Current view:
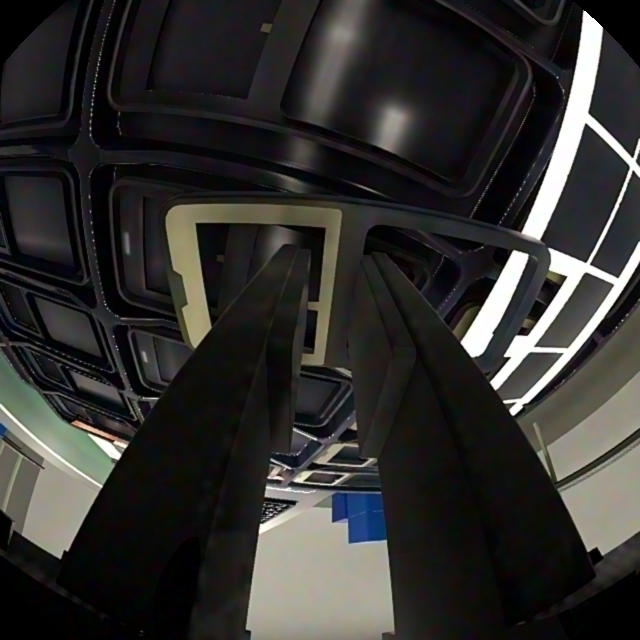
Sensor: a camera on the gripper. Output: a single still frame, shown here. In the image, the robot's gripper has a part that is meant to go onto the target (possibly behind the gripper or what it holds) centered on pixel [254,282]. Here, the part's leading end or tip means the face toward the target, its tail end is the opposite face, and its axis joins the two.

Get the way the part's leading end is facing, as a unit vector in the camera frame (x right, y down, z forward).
[0.03, -0.61, 0.79]
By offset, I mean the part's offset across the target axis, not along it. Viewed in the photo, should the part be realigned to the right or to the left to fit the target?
Left
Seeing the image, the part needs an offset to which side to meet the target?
The left
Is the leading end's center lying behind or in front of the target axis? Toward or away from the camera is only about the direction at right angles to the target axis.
In front
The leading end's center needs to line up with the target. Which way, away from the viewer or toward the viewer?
Away
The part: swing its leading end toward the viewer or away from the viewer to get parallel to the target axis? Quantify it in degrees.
5° toward
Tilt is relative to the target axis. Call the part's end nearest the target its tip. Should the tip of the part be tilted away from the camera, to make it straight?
No
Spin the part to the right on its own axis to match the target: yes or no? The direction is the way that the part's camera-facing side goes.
Yes
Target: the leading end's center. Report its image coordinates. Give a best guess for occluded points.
[363, 291]
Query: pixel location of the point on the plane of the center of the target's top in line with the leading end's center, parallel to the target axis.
[359, 269]
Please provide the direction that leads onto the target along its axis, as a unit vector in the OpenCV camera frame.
[0.01, -0.68, 0.74]
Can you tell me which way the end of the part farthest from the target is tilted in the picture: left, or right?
Left
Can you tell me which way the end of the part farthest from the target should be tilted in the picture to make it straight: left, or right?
Right
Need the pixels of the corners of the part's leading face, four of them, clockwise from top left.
[163, 194], [548, 241], [488, 364], [192, 342]
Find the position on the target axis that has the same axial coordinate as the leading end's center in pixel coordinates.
[247, 305]
